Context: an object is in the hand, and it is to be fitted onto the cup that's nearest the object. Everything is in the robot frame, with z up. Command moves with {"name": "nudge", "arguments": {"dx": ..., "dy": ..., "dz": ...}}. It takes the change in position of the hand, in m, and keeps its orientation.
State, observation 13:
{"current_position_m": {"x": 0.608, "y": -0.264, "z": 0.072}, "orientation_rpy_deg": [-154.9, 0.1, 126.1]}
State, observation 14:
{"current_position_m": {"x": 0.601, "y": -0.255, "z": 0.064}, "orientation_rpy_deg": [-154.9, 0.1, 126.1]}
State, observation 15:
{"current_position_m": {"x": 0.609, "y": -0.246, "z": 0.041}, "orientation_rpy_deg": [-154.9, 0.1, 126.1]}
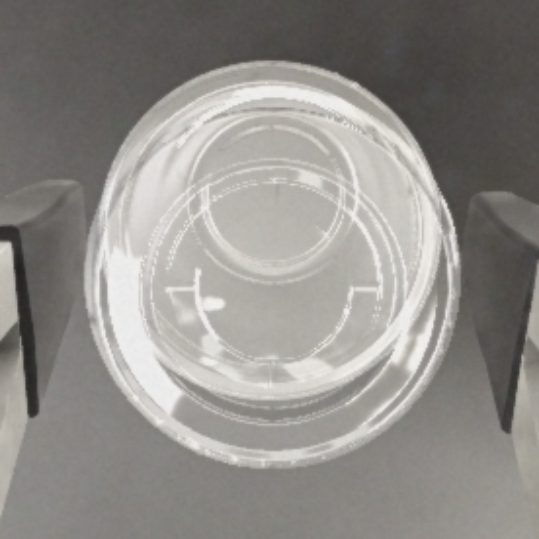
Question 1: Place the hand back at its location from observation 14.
{"name": "nudge", "arguments": {"dx": -0.008, "dy": -0.009, "dz": 0.023}}

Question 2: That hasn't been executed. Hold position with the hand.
{"name": "nudge", "arguments": {"dx": 0.000, "dy": 0.000, "dz": 0.000}}
